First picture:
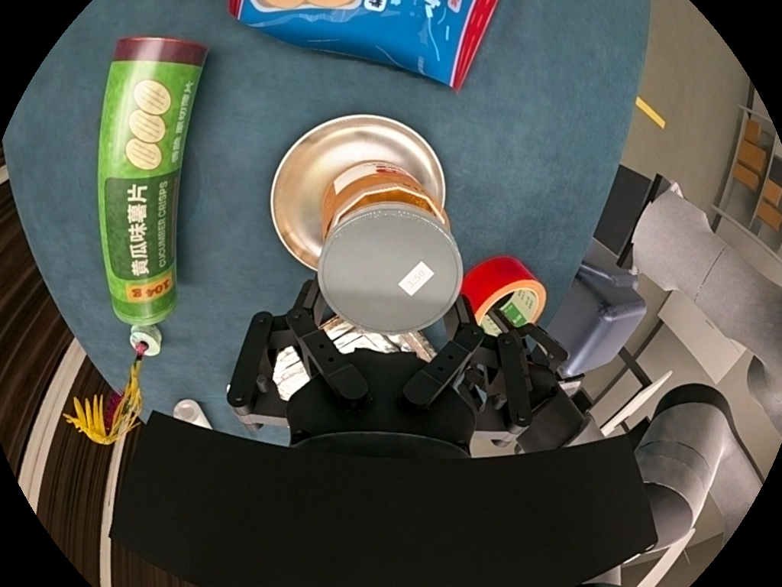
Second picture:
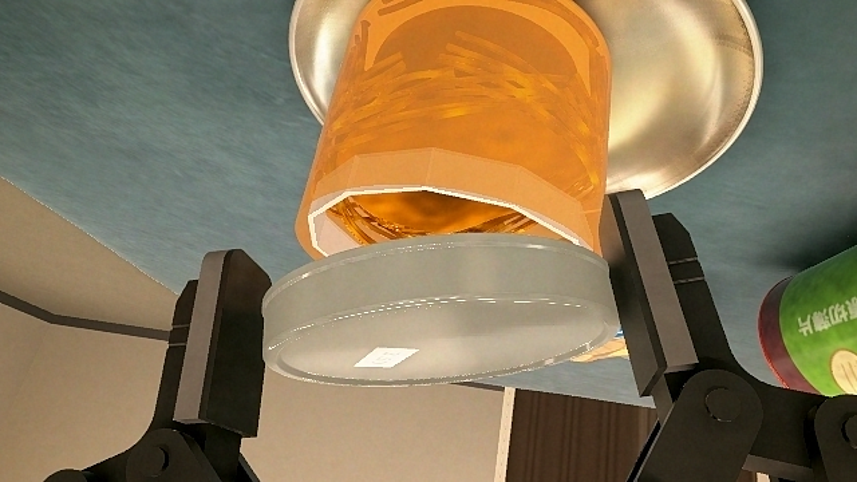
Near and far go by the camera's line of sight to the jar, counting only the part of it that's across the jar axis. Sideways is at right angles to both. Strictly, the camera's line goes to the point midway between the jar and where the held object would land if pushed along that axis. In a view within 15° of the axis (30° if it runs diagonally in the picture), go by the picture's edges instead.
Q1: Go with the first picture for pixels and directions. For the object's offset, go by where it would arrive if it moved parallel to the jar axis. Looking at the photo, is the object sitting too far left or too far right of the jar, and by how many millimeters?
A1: Too far left, 5.4 mm

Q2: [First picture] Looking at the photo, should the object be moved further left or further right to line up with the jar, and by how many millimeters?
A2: Further right, 5.4 mm

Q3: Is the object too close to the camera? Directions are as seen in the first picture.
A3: No.

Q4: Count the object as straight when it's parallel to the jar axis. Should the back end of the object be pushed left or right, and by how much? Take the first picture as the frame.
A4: Right, 11.6°

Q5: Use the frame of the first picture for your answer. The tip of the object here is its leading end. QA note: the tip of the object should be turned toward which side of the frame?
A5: Left

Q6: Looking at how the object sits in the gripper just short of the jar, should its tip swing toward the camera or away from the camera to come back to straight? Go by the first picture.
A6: Its tip should swing 9.9° toward the camera.
